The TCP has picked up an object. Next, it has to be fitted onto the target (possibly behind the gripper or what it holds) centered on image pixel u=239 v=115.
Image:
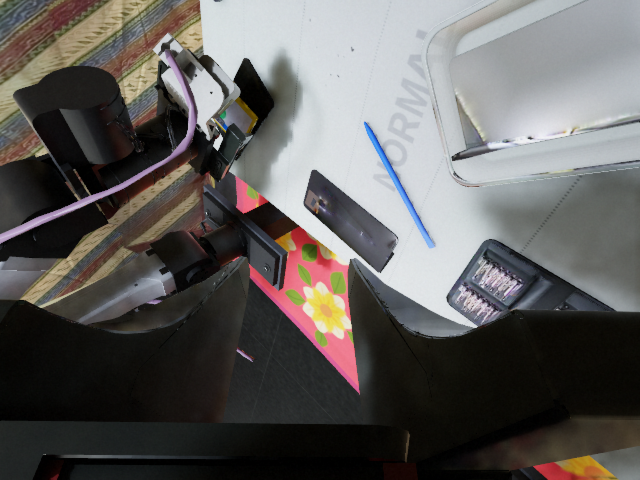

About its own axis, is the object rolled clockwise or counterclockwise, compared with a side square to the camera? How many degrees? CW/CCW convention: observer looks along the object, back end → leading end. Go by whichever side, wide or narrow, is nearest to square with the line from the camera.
19 degrees counterclockwise

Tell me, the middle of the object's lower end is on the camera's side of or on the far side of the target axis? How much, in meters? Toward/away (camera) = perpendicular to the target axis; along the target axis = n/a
Can't tell exactly from this view: probably between 0.0080 m to the camera's side and 0.0040 m to the far side. A closer look or another angle would help.

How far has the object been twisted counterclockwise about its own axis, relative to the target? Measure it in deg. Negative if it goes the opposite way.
2

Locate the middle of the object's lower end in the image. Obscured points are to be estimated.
(234, 116)

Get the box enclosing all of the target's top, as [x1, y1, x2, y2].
[212, 54, 274, 161]

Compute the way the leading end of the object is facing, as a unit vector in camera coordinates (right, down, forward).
[0.59, -0.63, 0.51]

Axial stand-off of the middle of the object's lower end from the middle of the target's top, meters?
0.0126 m

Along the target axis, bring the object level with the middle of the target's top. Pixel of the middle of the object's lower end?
(241, 114)
